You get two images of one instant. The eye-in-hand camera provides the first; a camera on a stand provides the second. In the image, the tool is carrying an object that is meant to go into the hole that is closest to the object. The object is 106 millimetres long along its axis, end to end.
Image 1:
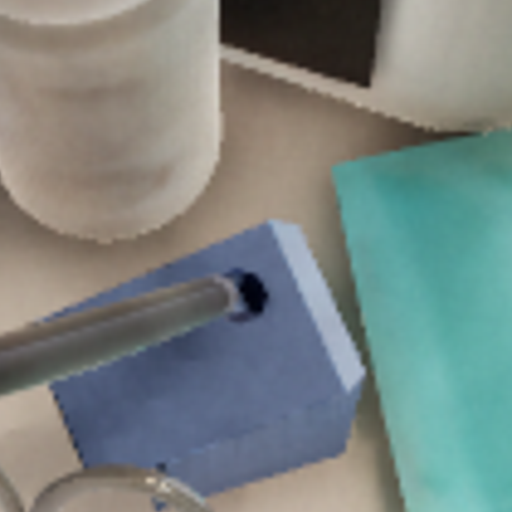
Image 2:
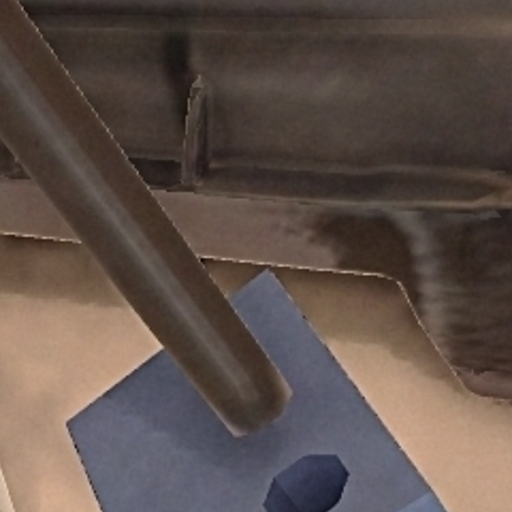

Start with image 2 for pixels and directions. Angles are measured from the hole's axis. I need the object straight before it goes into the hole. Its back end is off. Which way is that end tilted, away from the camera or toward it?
Away from the camera.

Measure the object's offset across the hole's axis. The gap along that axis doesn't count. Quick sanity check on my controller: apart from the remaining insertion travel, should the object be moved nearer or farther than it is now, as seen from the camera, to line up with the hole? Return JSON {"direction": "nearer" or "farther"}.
{"direction": "nearer"}
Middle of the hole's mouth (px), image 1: [239, 296]
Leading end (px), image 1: [215, 296]
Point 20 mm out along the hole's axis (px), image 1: [214, 300]
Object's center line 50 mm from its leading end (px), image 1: [26, 349]
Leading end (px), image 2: [260, 409]
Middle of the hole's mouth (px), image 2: [305, 491]
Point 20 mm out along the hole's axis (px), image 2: [178, 324]
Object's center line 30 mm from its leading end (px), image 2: [17, 64]
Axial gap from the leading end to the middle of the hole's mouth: 8.2 mm
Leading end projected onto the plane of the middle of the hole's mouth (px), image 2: [307, 473]
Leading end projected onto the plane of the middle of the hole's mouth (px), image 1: [225, 294]

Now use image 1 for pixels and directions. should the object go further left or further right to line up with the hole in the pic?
further right

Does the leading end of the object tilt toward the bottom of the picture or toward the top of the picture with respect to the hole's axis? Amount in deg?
Up, 4°

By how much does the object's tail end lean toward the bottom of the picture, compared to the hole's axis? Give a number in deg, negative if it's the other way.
4
